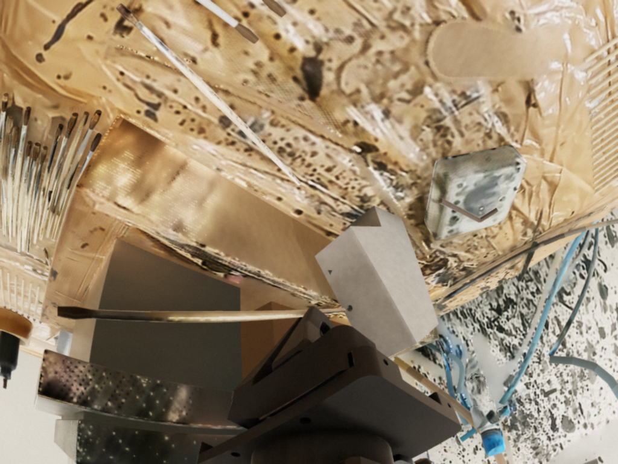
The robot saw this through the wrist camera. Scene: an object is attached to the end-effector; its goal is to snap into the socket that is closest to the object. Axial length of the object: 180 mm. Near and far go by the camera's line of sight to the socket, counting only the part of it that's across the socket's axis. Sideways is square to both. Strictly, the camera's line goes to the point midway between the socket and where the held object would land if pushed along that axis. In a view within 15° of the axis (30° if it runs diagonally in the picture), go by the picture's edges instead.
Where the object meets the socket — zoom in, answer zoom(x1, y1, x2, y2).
zoom(290, 270, 390, 370)
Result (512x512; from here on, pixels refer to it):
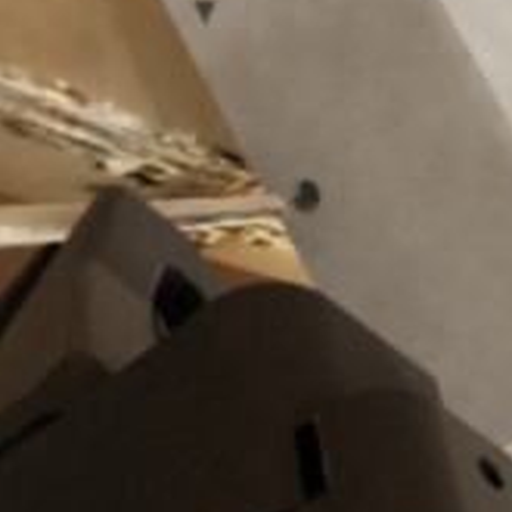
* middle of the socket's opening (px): (305, 196)
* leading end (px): (279, 207)
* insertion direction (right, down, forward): [0.64, -0.01, 0.77]
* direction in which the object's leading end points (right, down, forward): [0.71, 0.13, 0.69]
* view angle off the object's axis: 38.8°
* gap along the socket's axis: 7 mm
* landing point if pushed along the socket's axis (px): (307, 196)
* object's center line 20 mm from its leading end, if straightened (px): (195, 238)
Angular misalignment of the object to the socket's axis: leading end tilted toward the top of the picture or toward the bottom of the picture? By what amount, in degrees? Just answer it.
9.9° down
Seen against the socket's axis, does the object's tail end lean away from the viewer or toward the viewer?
away
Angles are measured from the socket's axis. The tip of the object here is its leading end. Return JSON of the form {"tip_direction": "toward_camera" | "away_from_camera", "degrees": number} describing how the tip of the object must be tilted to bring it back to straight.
{"tip_direction": "away_from_camera", "degrees": 1.7}
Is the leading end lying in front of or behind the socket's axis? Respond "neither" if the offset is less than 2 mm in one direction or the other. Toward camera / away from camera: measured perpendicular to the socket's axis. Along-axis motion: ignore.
neither
